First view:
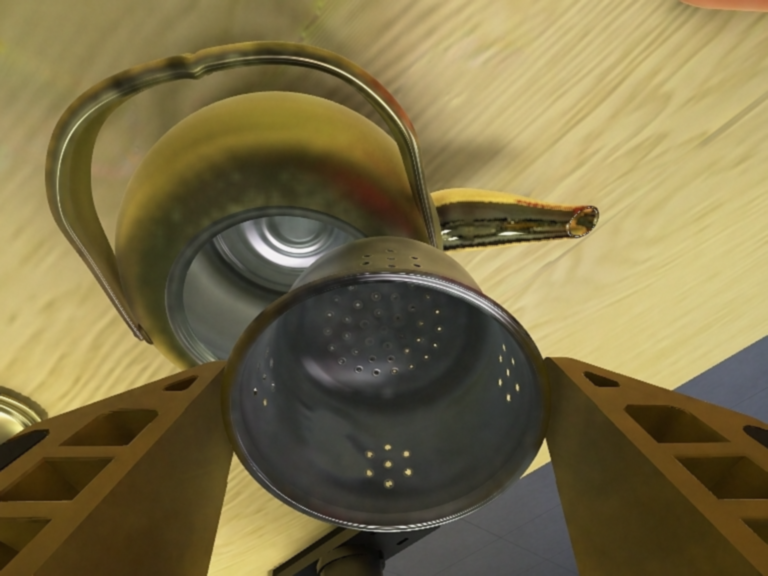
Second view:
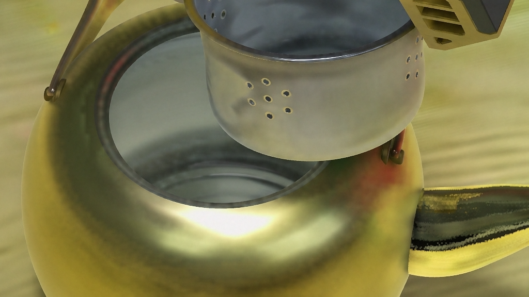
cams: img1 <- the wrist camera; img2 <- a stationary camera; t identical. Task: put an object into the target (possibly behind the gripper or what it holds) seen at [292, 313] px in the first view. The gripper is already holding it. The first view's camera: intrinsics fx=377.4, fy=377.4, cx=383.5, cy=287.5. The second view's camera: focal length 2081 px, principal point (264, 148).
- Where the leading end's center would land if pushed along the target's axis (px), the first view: (378, 301)
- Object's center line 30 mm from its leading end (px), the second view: (311, 20)
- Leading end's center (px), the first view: (385, 328)
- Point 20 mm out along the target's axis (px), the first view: (289, 351)
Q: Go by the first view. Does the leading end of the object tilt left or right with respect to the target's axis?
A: Right
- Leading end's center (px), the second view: (317, 101)
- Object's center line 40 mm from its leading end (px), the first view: (387, 414)
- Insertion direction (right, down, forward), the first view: [-0.16, -0.53, 0.83]
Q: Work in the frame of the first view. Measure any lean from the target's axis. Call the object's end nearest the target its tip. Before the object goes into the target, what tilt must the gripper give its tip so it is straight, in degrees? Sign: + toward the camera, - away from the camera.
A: +9°
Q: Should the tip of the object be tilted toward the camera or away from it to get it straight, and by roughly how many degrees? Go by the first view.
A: Toward the camera, 9°
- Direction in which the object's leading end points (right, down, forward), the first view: [-0.01, -0.40, 0.92]
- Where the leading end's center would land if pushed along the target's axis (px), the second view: (316, 134)
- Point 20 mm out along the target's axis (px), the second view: (222, 65)
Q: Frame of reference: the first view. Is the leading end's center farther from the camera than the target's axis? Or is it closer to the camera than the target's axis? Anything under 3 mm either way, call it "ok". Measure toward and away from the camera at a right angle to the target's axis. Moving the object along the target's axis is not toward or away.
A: ok
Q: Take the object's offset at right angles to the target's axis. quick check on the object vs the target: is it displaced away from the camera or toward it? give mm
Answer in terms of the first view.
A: toward the camera, 1 mm
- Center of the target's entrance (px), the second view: (223, 107)
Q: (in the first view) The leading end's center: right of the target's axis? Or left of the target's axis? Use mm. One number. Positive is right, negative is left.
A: 31
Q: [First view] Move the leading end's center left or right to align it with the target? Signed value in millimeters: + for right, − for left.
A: -31
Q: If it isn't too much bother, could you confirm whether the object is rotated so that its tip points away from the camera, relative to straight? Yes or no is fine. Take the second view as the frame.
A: No
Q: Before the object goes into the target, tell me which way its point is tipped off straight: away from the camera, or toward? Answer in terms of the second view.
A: Toward
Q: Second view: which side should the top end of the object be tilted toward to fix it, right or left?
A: right
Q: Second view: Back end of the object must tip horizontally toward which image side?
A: Right
